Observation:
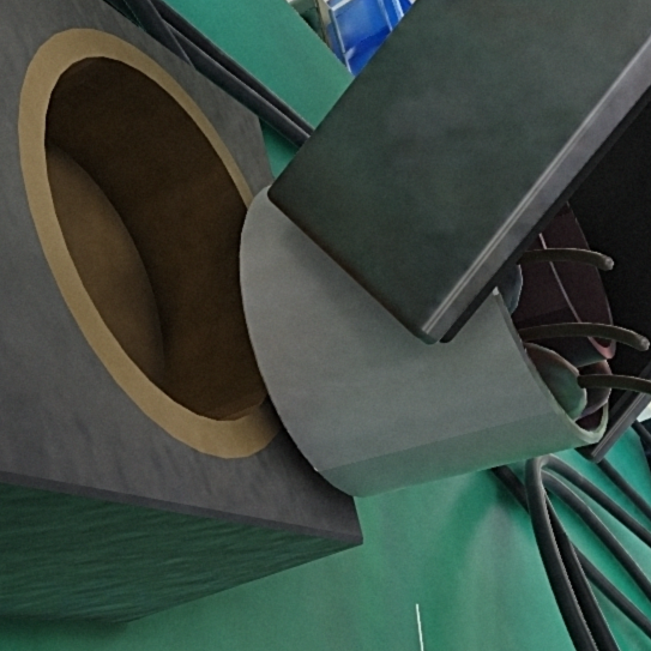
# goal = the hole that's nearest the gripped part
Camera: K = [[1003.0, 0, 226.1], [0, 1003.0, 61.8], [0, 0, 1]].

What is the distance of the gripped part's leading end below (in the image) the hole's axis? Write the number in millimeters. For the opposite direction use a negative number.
21.1
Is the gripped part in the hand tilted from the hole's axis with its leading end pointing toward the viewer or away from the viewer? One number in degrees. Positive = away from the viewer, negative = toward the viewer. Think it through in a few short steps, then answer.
Leading end at [325, 332]
30 mm back along its center line: [520, 268]
If it were straight, that would be at [515, 251]
The difference has a component of 3.0 px toward the viewer
At about 1.49 px/mm, that's 3.0 / 1.49 = 2.0 mm
Its tail end leans asin(2.0 / 30) = 4° that way, so its leading end points away from the viewer
Answer: 4
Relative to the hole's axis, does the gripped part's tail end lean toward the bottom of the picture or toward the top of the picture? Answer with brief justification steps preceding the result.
Leading end at [325, 332]
30 mm back along its center line: [520, 268]
If it were straight, that would be at [515, 251]
The difference has a component of 16.4 px toward the bottom of the picture
At about 7.79 px/mm, that's 16.4 / 7.79 = 2.1 mm
Its tail end leans asin(2.1 / 30) = 4° that way, so its leading end points toward the top of the picture
Answer: Down
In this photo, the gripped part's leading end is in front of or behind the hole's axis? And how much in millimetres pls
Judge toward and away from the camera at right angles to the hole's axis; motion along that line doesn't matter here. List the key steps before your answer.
Leading end at [325, 332], hole at [173, 227]
Gap along the axis ≈ 3.7 mm
Pushed straight in, it lands at [303, 341]
Its miss has a component of 72.8 px away from the viewer
Scale that way ≈ 3.06 px/mm
Offset = 72.8 / 3.06 = 23.8 mm
Answer: Behind, 23.8 mm
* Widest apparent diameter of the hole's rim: 392 px
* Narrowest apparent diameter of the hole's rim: 180 px
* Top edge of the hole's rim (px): [100, 56]
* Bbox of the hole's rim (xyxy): [45, 57, 278, 420]
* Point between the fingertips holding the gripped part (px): [443, 333]
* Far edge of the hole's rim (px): [246, 207]
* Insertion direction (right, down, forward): [-0.82, 0.45, 0.34]
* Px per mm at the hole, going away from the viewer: 3.6
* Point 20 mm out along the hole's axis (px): [305, 162]
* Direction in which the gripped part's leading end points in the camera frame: [-0.82, 0.39, 0.42]
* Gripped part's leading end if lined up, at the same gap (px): [197, 215]
